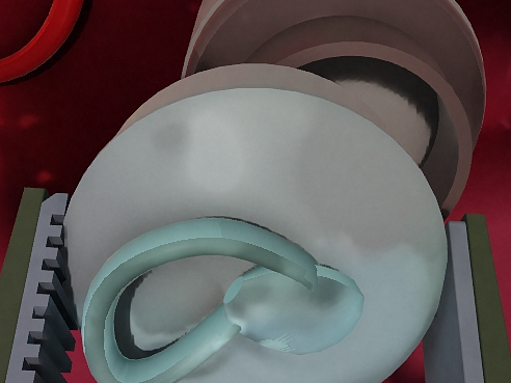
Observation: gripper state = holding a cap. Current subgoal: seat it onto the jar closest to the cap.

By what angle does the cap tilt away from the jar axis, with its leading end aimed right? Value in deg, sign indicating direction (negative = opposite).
-1
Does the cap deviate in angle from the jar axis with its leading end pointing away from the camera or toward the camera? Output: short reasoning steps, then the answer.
If it were straight, the cap would be seen about 32° from end-on
It's seen about 26° from end-on
Its tail end leans 32 - 26 = 6° toward the camera, so its leading end points away from the camera
=> Away
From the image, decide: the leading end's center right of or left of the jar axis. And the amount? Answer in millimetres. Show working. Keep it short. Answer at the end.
Leading end at (256, 218), jar at (345, 165)
Gap along the axis ≈ 19.2 mm
Pushed straight on, it lands at (256, 173)
Its miss has a component of 88.5 px left
Scale that way ≈ 4.46 px/mm
Offset = 88.5 / 4.46 = 19.8 mm
=> Left, 19.8 mm
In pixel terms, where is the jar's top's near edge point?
(337, 41)
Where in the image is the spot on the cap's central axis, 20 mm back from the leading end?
(255, 269)
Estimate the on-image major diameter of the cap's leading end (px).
319 px
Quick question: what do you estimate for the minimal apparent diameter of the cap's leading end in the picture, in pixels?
285 px
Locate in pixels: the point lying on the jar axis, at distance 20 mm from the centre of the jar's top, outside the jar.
(354, 211)
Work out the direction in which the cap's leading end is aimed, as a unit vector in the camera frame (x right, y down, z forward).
[-0.03, -0.42, 0.91]
